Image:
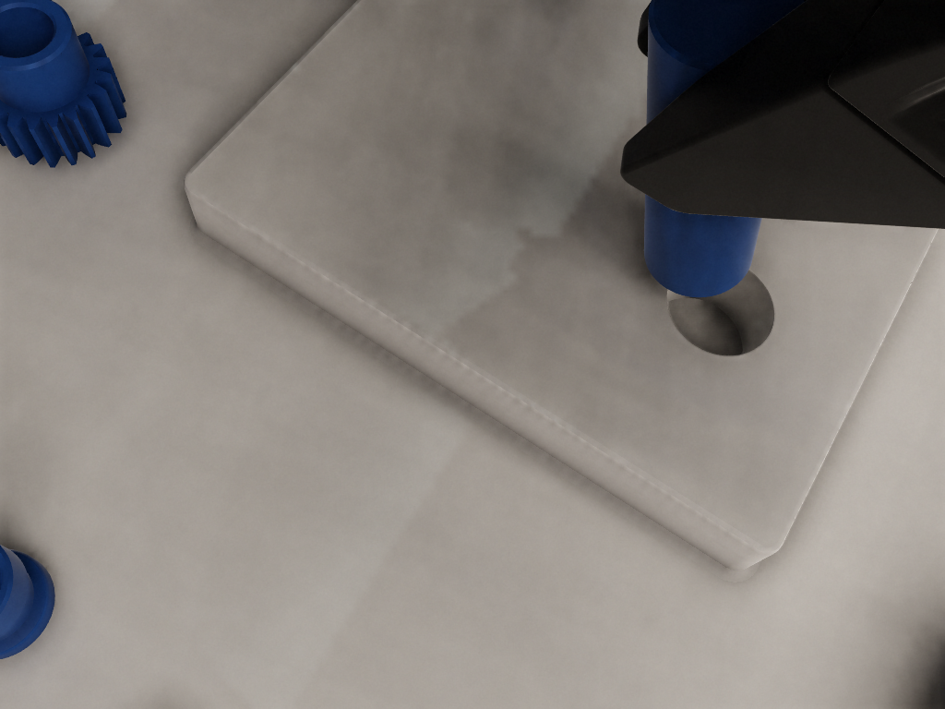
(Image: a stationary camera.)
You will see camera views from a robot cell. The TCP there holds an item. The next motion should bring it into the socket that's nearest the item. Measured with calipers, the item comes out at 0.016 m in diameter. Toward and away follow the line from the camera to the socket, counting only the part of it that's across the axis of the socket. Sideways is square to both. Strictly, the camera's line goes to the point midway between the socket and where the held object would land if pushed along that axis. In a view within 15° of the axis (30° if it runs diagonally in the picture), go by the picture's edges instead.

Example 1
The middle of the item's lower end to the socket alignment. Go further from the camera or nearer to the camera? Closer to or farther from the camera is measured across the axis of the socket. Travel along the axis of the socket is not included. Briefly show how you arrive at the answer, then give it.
Bottom at [697, 252], socket at [720, 305]
Gap along the axis ≈ 6.3 mm
Pushed straight in, it lands at [685, 272]
Its miss has a component of 8.9 px further from the camera
Scale that way ≈ 5.42 px/mm
Offset = 8.9 / 5.42 = 1.6 mm
Answer: Nearer
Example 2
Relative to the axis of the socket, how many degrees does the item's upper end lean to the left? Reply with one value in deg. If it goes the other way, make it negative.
12
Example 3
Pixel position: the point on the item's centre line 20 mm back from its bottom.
[707, 174]
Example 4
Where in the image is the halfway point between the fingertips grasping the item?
[659, 129]
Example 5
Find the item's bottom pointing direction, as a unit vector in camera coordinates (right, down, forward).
[0.16, 0.41, 0.90]
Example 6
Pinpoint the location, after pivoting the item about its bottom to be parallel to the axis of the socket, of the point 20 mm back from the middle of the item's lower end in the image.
[745, 174]
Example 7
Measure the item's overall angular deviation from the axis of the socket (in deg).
14
